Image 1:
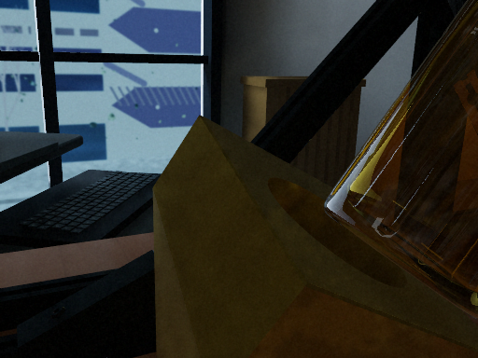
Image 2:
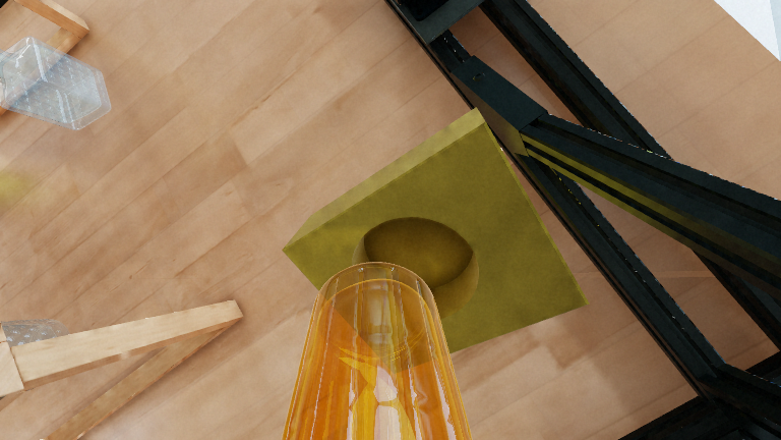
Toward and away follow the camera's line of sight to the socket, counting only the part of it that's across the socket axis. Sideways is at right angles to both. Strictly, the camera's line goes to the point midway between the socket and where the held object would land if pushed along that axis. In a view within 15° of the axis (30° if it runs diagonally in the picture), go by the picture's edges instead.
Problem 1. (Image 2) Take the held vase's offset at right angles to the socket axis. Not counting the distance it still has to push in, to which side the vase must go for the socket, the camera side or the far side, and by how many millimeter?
To the camera side, 21.6 mm.
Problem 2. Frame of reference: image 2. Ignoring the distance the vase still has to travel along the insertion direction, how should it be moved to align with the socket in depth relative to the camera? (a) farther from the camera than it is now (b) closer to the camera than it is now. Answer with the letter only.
b
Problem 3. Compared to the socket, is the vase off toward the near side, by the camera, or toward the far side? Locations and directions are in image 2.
Toward the far side, 21.6 mm.
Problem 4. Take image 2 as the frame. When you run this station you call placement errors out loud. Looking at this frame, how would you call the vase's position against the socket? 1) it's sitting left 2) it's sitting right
1
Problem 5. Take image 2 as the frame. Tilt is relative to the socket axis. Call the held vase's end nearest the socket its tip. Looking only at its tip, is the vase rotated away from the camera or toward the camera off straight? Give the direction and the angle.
Away from the camera, 3°
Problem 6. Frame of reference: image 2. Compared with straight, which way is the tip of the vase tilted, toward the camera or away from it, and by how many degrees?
Away from the camera, 3°
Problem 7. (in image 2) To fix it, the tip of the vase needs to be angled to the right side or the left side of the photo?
It needs to be angled to the right side.
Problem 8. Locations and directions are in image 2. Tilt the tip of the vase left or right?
Right
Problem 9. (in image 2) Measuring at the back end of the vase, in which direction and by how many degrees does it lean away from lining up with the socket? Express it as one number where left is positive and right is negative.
-11°
